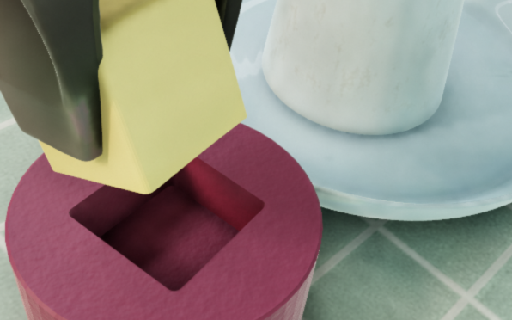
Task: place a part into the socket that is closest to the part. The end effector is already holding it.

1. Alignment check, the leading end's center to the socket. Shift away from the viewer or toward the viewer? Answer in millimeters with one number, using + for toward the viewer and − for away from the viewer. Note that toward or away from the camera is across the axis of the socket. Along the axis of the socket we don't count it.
+1.3
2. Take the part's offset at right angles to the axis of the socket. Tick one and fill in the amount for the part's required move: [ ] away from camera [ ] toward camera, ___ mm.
Toward camera, 1.3 mm
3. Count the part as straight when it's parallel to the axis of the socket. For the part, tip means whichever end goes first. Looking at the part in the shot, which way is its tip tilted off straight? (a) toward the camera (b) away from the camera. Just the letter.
a
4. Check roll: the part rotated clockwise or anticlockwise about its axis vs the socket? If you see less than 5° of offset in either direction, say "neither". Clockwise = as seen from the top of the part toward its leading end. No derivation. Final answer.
neither
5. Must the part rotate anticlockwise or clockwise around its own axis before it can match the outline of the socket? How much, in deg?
Clockwise, 1.1°
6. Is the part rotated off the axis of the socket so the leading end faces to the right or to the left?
Right
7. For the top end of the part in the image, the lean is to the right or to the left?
left
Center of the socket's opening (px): (172, 209)
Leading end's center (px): (152, 142)
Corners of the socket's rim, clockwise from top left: (65, 212), (170, 139), (271, 205), (174, 293)
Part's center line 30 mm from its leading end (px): (103, 19)
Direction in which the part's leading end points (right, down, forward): [0.20, 0.82, 0.53]
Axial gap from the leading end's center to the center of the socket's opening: 22.7 mm
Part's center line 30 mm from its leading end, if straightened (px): (148, 34)
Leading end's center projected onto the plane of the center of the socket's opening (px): (154, 205)
